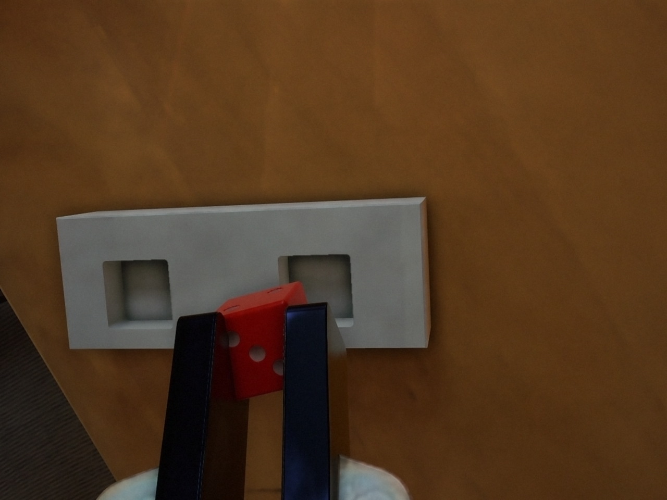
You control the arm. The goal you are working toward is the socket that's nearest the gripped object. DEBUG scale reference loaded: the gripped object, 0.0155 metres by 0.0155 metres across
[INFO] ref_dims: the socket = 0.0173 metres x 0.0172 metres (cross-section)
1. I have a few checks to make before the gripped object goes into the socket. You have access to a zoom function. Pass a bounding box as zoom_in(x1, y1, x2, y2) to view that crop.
zoom_in(200, 220, 400, 420)
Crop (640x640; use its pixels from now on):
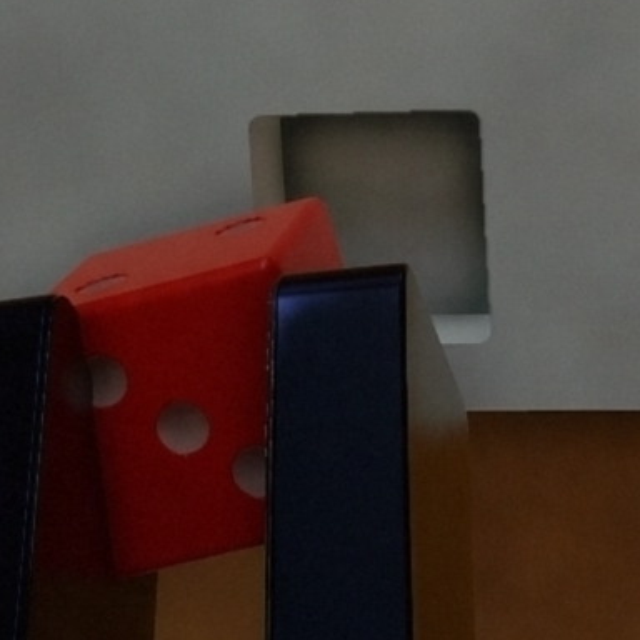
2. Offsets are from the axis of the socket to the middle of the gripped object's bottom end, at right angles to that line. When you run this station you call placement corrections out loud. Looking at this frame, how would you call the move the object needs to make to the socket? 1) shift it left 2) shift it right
2
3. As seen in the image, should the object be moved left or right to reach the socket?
Right
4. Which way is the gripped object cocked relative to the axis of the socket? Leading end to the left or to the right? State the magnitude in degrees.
3 degrees left
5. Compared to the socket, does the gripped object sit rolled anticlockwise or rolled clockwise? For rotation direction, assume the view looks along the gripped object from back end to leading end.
Anticlockwise
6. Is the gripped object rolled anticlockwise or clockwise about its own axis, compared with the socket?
Anticlockwise
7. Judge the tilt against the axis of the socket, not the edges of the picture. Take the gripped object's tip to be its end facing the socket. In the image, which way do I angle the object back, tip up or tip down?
Tip down
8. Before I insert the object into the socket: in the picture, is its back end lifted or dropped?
Dropped
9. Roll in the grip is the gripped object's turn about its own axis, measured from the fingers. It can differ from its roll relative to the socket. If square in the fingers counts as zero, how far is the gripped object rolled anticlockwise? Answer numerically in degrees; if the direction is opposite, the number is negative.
9
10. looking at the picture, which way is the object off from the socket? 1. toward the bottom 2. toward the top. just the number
1
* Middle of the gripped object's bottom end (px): (240, 344)
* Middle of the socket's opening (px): (368, 229)
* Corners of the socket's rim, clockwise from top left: (247, 115), (479, 108), (491, 343), (262, 345)
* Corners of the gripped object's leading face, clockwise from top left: (83, 254), (324, 191), (397, 434), (158, 491)
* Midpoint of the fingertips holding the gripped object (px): (216, 361)
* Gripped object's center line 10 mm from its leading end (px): (202, 395)
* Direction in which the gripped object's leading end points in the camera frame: [0.13, -0.18, 0.98]
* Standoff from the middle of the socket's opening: 29 mm
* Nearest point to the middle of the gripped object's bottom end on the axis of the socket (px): (270, 320)
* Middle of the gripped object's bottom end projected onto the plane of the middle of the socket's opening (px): (343, 248)
